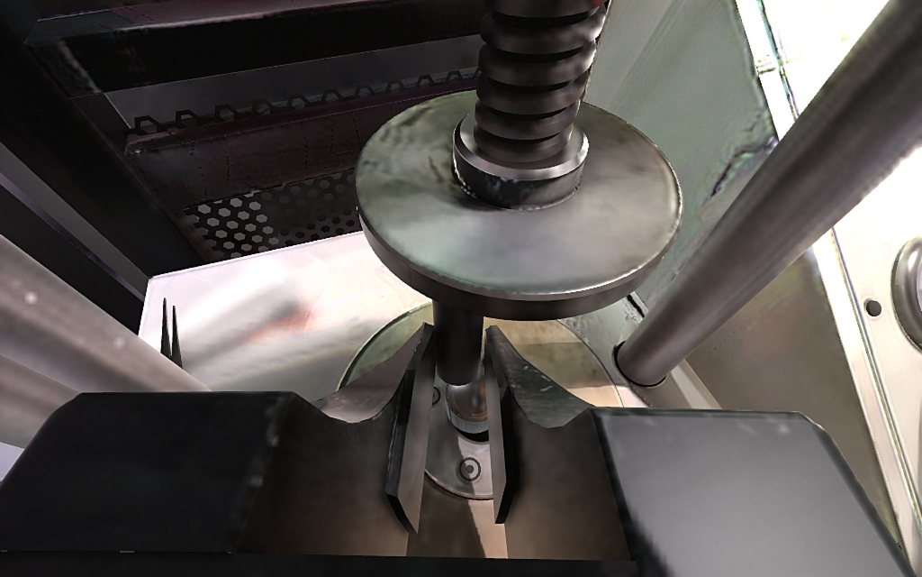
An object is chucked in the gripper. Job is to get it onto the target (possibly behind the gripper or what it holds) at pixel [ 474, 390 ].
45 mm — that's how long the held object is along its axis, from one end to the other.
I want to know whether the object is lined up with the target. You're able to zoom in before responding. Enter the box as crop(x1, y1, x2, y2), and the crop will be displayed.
crop(390, 290, 570, 470)
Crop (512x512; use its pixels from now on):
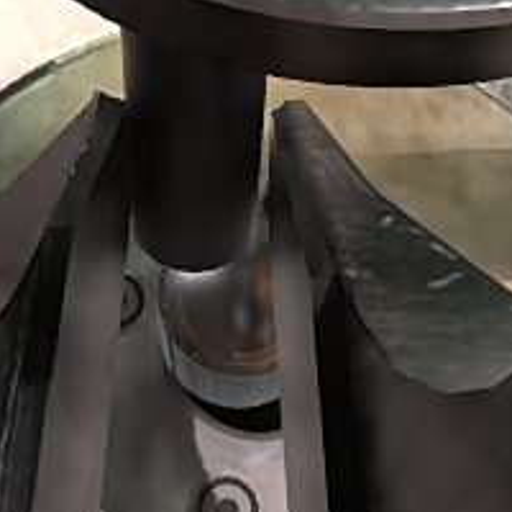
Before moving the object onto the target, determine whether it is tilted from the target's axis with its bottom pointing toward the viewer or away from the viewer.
toward
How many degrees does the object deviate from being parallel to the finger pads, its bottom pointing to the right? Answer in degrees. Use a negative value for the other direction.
0
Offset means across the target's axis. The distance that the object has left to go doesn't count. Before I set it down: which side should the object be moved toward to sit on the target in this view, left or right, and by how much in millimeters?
Right, 8 millimeters
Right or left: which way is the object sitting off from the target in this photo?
left
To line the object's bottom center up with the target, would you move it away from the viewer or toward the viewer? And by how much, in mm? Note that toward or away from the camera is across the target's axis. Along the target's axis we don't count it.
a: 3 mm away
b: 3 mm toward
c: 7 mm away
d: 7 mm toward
d
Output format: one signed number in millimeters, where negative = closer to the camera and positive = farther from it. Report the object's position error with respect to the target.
7
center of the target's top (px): [242, 286]
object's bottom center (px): [193, 221]
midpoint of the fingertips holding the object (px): [195, 91]
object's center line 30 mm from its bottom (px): [195, 79]
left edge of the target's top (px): [157, 279]
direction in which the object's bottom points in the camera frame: [-0.01, 0.73, 0.68]
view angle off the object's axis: 35°
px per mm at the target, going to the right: 7.0
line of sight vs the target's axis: 21°
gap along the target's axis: 4 mm
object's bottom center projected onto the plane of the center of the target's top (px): [193, 233]
